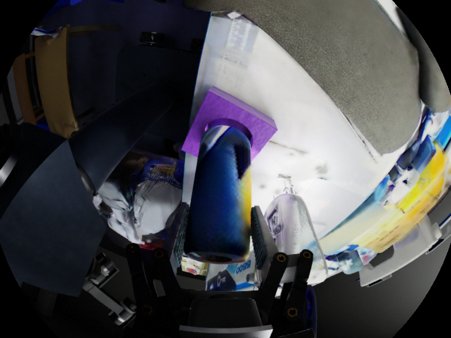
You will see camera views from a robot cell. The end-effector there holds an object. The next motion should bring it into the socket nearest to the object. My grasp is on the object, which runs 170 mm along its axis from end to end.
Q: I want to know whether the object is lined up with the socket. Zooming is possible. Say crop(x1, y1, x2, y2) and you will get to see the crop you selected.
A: crop(100, 70, 300, 270)
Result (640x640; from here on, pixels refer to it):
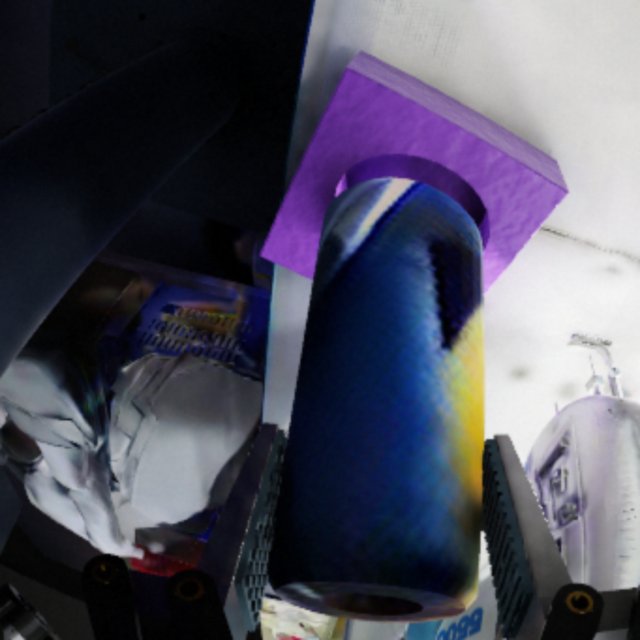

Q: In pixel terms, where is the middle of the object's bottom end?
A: (404, 235)

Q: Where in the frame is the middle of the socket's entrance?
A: (412, 218)

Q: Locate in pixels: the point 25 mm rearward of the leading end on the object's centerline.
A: (403, 267)

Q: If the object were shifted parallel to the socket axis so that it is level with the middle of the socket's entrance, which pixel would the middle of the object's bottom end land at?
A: (405, 224)

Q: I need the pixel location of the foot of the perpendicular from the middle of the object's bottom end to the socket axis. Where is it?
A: (411, 228)

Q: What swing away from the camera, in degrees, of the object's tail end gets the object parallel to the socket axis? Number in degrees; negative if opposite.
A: -3.1

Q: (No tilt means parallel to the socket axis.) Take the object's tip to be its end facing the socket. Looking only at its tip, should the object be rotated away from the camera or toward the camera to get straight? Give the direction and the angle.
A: Away from the camera, 3.1°

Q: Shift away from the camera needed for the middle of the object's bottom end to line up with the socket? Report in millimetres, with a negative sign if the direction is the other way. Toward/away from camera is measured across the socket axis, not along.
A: -4.5
